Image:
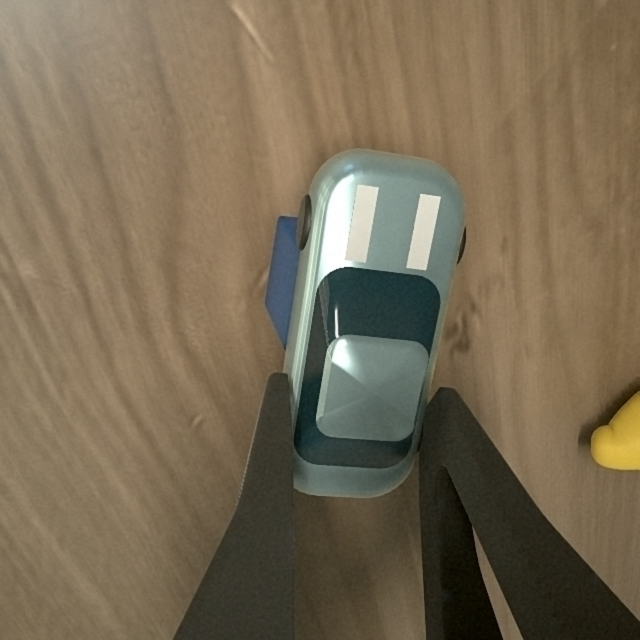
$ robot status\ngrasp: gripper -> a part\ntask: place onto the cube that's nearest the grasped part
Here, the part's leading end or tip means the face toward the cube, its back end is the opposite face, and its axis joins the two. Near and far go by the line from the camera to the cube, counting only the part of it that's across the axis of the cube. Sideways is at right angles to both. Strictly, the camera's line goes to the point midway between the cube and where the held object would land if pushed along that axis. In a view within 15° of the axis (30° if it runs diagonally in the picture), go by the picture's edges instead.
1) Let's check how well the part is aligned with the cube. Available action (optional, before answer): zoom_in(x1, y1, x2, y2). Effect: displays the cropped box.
zoom_in(200, 130, 540, 470)
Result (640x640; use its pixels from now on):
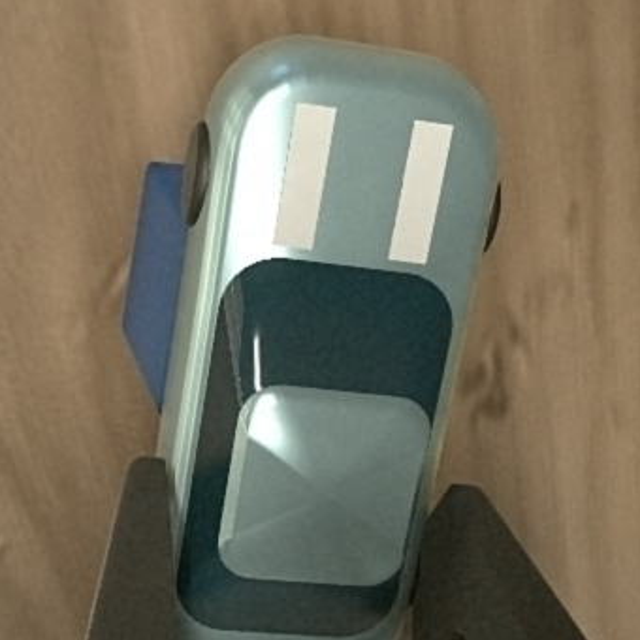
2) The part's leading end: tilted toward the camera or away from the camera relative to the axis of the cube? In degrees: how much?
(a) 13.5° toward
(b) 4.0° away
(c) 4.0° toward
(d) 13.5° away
d
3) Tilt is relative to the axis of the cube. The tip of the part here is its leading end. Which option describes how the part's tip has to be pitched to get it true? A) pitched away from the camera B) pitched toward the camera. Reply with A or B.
B
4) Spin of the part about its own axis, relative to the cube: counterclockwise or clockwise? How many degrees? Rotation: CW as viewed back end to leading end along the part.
clockwise, 1.0°
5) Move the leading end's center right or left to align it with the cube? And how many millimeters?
0 mm
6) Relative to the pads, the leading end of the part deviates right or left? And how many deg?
left, 0.4°
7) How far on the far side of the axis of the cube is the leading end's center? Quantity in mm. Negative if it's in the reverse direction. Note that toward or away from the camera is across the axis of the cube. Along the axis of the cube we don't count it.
0
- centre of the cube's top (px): (274, 333)
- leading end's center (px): (295, 366)
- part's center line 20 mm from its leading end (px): (337, 425)
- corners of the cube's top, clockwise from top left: (188, 226), (394, 240), (348, 426), (155, 423)
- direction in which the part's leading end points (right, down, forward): [-0.15, -0.28, 0.95]
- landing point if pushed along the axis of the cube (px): (273, 334)
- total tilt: 13.5°
